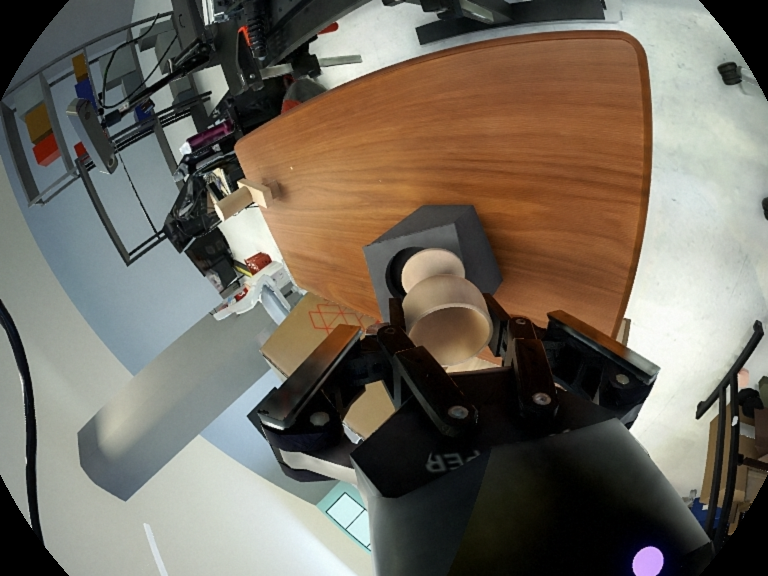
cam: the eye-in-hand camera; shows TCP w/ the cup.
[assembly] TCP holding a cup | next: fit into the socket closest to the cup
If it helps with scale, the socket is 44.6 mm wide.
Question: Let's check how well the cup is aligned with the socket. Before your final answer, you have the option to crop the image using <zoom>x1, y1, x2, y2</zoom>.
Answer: <zoom>340, 170, 530, 360</zoom>
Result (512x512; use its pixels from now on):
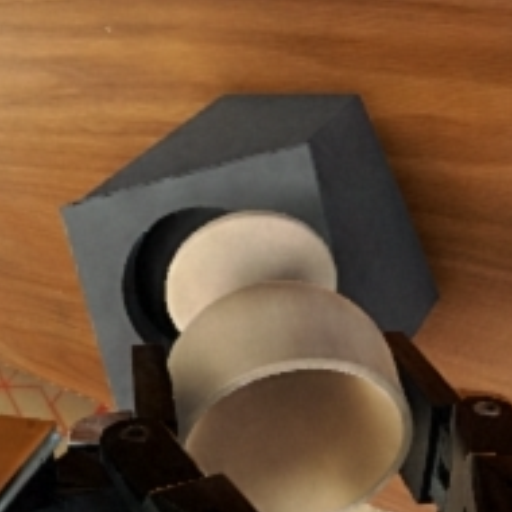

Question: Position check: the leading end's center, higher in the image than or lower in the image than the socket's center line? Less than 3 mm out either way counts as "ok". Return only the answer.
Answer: Higher

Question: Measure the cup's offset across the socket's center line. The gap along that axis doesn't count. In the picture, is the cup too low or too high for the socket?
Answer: It's too high in the picture.

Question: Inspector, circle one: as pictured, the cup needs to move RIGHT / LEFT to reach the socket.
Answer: Left

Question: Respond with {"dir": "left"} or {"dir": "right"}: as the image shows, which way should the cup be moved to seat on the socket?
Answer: {"dir": "left"}

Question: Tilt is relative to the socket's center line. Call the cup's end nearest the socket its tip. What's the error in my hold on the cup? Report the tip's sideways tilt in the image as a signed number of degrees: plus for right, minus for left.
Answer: -11°

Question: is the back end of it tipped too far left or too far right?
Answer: right

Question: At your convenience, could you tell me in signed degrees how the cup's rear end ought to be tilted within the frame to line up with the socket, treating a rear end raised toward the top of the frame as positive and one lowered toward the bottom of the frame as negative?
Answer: +23°

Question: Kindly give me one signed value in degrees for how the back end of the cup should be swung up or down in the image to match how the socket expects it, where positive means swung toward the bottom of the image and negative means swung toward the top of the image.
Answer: -23°

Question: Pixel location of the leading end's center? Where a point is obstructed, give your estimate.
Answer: (250, 282)

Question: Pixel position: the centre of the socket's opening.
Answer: (204, 289)

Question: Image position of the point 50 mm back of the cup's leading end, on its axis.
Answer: (287, 427)

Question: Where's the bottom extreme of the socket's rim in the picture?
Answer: (202, 370)

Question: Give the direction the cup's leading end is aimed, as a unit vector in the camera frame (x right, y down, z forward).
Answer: [-0.02, -0.59, 0.80]

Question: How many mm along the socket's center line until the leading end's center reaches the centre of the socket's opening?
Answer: Unclear when looking along the axis: probably 0 to 22 mm. A side view would help.

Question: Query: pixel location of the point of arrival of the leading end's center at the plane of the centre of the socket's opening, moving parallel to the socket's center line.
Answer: (251, 270)

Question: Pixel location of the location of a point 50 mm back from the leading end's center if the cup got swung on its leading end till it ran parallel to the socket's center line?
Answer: (244, 331)
